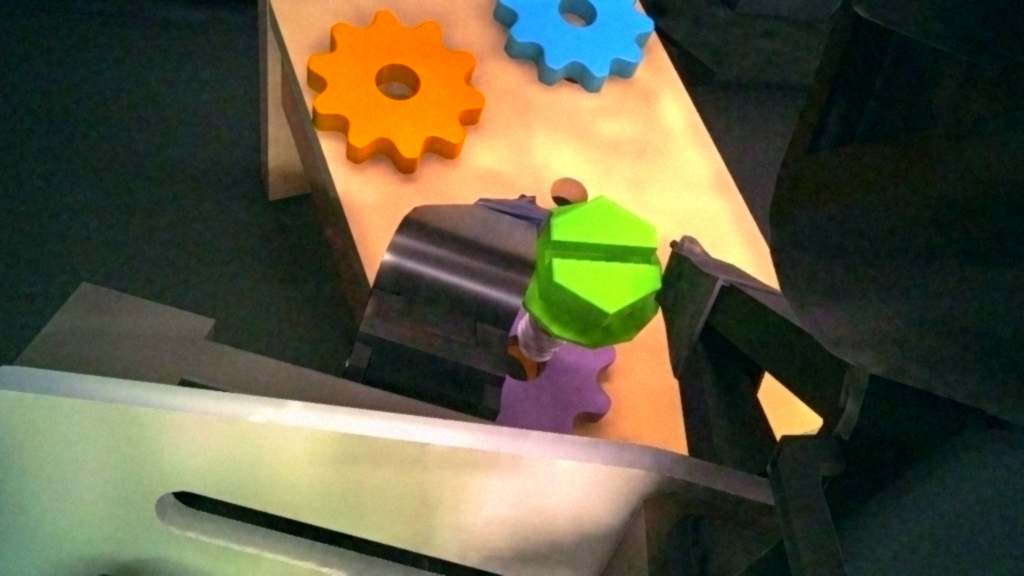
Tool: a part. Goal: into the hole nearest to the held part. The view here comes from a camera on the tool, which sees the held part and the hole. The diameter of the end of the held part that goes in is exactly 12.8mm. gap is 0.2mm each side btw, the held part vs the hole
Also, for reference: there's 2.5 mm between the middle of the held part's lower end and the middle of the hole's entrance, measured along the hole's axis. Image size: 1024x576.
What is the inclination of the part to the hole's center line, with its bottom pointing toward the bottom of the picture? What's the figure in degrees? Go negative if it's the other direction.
-4

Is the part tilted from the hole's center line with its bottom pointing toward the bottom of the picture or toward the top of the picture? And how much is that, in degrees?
4 degrees up

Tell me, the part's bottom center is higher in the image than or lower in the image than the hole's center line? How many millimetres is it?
3.6 mm higher

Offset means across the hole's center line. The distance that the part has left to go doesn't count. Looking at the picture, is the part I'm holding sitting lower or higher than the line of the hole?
higher

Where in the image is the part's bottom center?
[537, 342]

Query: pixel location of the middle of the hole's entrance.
[522, 357]

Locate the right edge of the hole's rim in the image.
[546, 359]

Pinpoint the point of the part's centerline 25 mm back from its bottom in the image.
[563, 310]

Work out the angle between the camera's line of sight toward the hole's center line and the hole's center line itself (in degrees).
25

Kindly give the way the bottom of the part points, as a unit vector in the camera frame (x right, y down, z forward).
[-0.23, 0.36, 0.90]

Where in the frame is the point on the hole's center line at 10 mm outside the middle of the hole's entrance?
[531, 343]

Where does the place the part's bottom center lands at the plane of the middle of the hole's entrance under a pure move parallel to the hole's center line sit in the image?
[534, 346]
